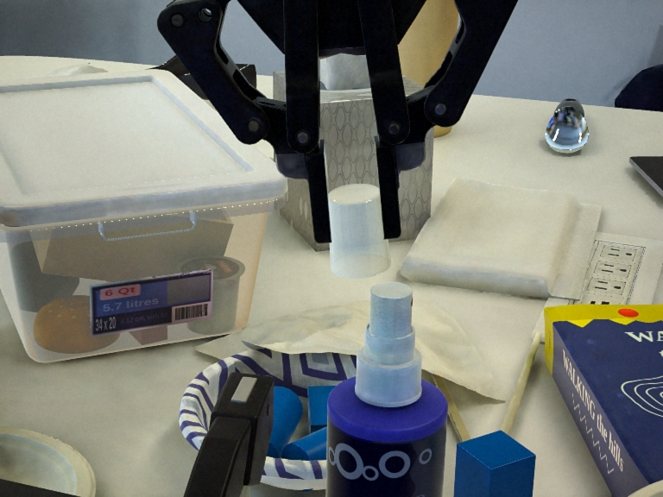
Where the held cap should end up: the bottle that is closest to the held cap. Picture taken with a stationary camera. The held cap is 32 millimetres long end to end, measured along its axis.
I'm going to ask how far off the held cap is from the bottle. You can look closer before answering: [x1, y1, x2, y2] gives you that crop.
[250, 170, 450, 370]
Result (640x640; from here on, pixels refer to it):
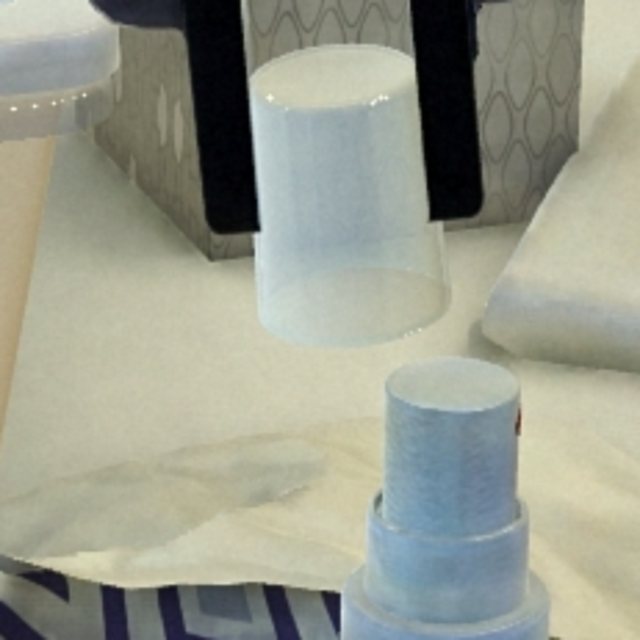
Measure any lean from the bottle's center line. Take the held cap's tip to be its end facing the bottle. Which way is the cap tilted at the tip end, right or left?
Right
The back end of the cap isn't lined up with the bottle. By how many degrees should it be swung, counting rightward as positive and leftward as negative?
+6.6°
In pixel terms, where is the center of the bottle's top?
(453, 381)
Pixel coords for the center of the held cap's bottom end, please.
(355, 305)
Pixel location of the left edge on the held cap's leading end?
(258, 312)
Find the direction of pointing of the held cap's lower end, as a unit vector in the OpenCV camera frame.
[0.10, 0.91, 0.41]
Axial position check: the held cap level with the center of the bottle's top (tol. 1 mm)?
no
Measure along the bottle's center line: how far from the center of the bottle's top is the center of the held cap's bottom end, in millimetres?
11 mm
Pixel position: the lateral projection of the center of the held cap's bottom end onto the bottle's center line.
(456, 305)
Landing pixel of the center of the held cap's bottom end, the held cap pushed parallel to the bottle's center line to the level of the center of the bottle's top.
(353, 382)
